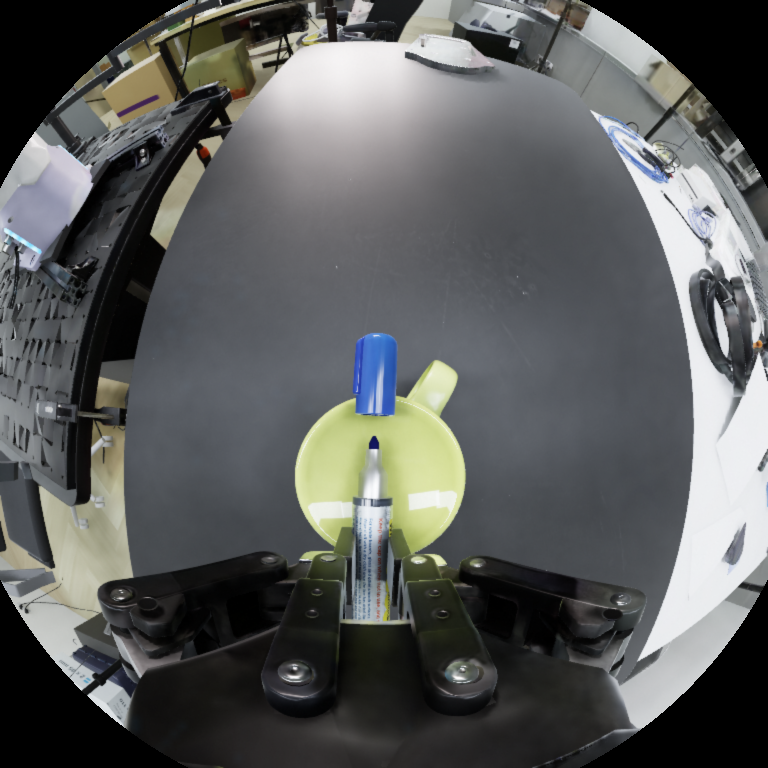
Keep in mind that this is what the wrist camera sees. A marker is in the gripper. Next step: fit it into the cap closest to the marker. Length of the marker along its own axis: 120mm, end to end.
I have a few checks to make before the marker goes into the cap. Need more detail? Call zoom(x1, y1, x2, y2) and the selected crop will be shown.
zoom(320, 380, 430, 490)
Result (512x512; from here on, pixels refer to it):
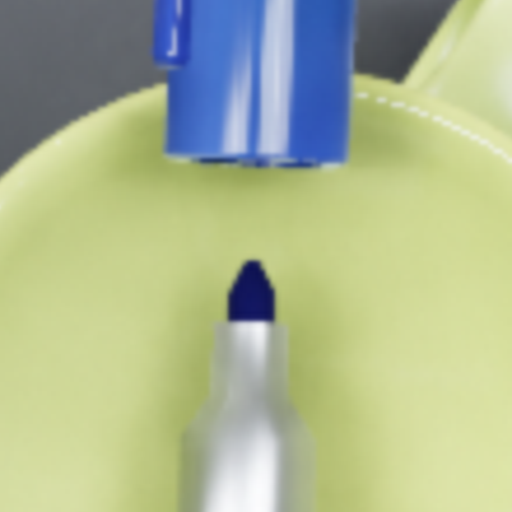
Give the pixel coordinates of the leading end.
(252, 258)
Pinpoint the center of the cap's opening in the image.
(256, 162)
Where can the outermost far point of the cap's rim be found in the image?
(256, 166)
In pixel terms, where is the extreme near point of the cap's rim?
(256, 159)
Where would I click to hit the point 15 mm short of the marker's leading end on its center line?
(248, 414)
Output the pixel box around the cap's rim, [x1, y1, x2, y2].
[187, 158, 324, 167]
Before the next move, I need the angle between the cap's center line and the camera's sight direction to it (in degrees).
87
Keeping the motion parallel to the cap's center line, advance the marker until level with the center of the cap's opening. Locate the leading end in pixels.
(257, 163)
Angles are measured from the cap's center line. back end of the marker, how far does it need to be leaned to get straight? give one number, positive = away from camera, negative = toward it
+6°
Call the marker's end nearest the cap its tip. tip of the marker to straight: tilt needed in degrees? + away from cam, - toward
-6°
